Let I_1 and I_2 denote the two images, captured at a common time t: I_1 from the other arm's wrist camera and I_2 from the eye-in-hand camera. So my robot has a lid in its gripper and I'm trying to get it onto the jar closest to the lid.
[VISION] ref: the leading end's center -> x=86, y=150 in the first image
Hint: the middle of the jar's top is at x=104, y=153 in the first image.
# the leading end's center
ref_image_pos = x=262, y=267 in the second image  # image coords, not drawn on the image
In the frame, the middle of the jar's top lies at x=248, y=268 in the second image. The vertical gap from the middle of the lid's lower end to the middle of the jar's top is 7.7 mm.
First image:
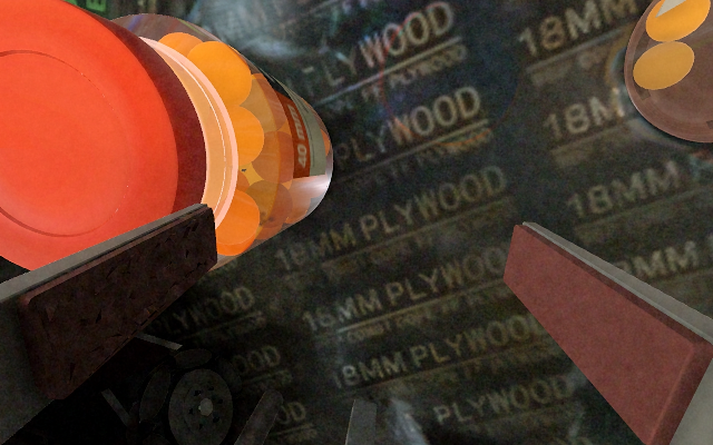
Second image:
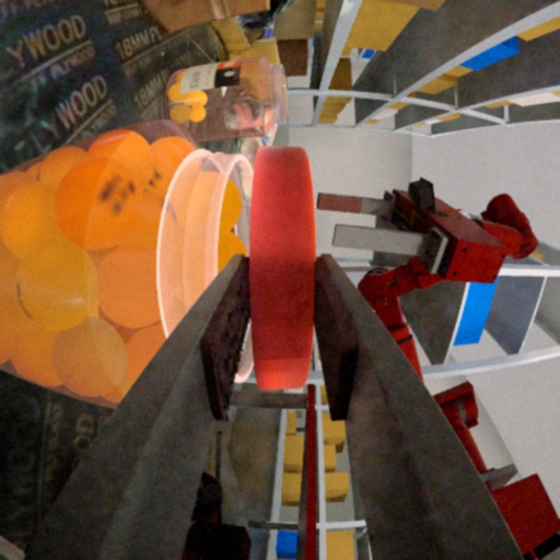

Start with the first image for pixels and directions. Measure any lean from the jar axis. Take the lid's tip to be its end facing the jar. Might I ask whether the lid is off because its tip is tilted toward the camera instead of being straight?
No
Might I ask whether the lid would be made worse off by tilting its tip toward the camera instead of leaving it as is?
No
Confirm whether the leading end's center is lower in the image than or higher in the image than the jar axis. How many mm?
1.3 mm higher
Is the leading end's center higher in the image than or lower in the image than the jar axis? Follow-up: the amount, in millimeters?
1.3 mm higher
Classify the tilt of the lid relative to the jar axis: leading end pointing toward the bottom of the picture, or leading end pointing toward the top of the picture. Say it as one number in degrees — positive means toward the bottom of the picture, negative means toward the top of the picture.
-2.4
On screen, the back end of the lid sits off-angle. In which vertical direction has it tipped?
Down
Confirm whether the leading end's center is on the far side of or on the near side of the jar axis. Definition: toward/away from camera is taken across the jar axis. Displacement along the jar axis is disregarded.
far side
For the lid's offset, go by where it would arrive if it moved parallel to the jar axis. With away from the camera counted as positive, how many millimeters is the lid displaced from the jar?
1.8 mm
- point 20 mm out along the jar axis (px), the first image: x=64, y=152
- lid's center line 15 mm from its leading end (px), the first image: x=56, y=150
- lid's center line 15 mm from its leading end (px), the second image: x=290, y=267
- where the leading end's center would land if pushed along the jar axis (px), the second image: x=247, y=267
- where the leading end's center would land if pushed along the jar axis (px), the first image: x=100, y=150
